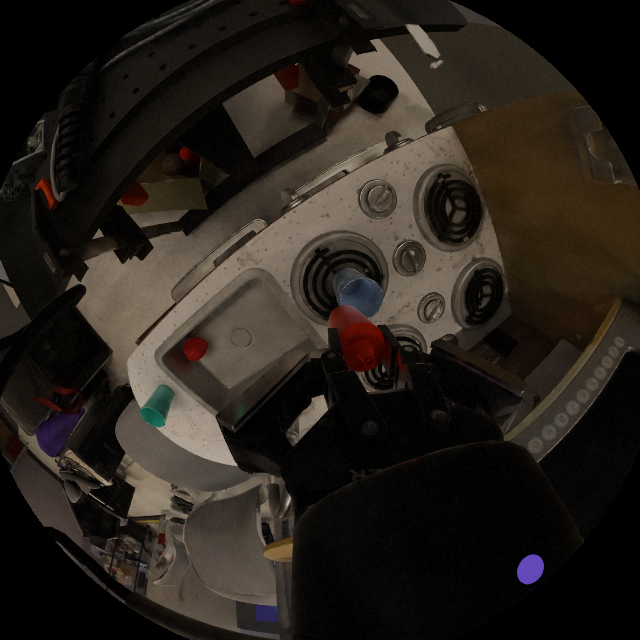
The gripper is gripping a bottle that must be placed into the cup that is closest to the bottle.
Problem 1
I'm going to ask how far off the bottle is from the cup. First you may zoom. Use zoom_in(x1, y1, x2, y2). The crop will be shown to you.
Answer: zoom_in(220, 240, 410, 430)
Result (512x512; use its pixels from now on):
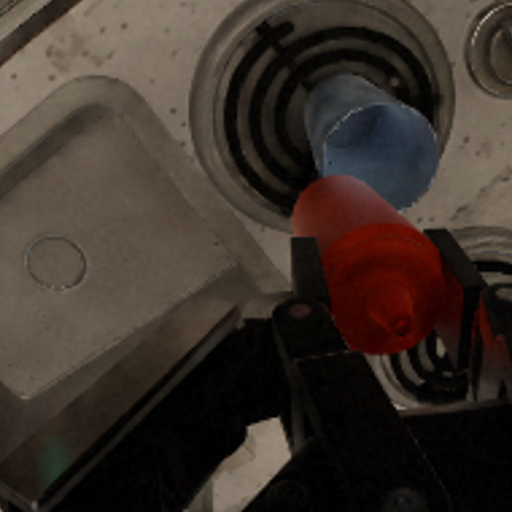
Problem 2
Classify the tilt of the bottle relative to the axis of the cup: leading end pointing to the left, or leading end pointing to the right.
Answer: right
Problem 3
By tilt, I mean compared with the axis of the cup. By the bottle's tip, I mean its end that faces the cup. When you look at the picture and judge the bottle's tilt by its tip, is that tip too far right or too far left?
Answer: The tip is too far right.
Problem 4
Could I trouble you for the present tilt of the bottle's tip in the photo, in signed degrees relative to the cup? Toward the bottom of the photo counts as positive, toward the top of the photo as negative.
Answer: +13°
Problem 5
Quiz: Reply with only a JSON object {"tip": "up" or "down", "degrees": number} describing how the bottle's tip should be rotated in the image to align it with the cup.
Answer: {"tip": "up", "degrees": 13}
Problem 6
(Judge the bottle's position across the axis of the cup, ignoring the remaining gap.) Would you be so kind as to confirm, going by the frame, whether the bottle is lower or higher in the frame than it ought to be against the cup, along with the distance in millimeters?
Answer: Lower, 16 mm
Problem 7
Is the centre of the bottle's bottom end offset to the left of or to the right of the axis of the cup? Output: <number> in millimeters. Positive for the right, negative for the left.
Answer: -20
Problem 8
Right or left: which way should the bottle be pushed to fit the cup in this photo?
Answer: It should be pushed to the right.
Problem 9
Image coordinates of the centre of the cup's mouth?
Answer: [380, 162]
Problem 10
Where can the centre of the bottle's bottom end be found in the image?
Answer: [337, 218]
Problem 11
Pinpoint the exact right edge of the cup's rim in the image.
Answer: [436, 160]
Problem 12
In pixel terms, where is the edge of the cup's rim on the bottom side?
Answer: [376, 217]
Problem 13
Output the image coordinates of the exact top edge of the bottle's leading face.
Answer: [337, 173]
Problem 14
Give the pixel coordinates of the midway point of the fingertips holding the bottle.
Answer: [369, 258]
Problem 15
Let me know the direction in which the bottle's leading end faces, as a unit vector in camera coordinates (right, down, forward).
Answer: [-0.03, -0.21, 0.98]
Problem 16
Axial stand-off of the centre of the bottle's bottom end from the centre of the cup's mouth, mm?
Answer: 14 mm
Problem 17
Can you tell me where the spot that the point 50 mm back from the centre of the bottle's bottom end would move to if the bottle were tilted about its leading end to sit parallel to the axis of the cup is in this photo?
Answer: [375, 290]
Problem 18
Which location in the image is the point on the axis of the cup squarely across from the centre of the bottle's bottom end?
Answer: [392, 176]
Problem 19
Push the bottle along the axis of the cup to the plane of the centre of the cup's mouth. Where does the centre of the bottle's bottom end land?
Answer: [328, 203]
